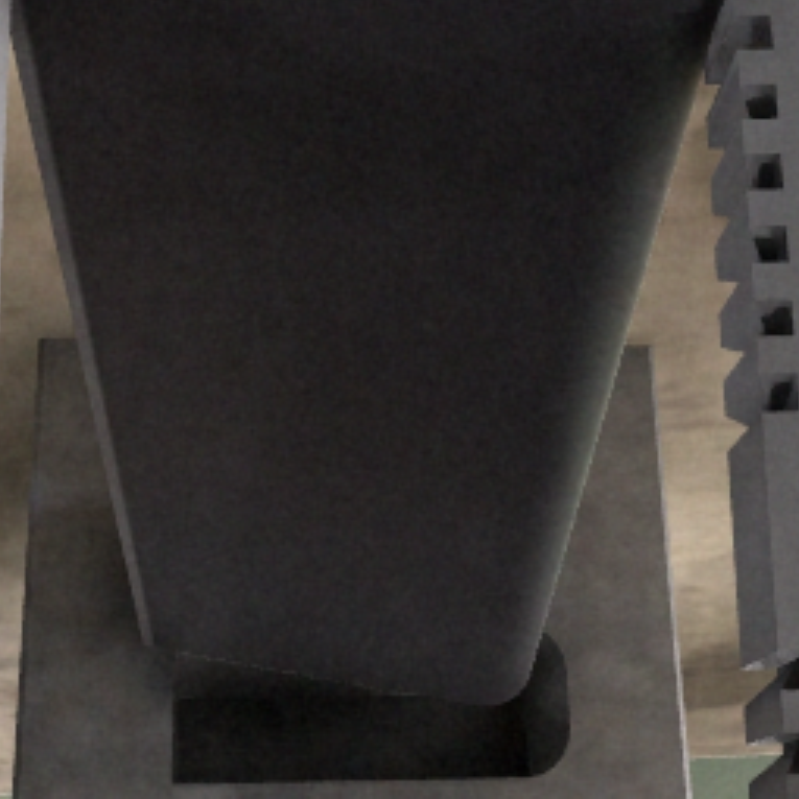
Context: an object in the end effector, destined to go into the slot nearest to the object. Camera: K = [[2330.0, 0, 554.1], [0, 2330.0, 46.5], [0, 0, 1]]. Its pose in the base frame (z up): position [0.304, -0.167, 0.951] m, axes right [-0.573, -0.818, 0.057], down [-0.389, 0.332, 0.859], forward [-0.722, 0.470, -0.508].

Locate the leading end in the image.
(348, 609)
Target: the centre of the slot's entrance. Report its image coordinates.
(373, 701)
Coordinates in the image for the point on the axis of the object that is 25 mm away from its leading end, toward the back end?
(351, 535)
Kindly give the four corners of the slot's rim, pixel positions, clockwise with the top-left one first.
(175, 626), (563, 623), (573, 776), (171, 784)
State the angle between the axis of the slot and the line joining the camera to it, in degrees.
16
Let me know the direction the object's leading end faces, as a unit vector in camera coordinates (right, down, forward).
[-0.09, 0.51, 0.86]
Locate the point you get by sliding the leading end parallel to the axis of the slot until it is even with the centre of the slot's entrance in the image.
(346, 615)
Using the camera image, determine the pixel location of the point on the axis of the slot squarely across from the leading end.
(375, 695)
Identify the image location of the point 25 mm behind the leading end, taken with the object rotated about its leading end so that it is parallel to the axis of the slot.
(370, 533)
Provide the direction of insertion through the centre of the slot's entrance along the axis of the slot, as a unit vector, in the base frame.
[-0.71, 0.70, 0.00]
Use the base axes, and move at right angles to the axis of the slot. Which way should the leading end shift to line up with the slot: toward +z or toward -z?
+z
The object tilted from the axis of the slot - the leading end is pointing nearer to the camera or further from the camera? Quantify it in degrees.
2 degrees further
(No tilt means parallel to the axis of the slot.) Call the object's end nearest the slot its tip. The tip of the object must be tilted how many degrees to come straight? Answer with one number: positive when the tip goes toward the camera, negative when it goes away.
+2°
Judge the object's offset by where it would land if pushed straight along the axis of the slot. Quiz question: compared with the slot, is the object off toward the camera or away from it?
Away from it
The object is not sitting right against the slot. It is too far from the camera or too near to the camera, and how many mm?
Too far from the camera, by 8.2 mm.
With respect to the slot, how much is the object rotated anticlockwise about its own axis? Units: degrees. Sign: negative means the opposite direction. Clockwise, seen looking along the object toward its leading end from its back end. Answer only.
-12
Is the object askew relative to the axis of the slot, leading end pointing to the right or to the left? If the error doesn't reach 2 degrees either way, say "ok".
right
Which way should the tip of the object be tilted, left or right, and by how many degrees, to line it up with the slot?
Left, 4 degrees
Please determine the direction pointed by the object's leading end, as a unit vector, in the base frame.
[-0.77, 0.64, 0.00]
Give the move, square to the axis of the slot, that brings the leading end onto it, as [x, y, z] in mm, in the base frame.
[-2.0, -2.0, 9.6]
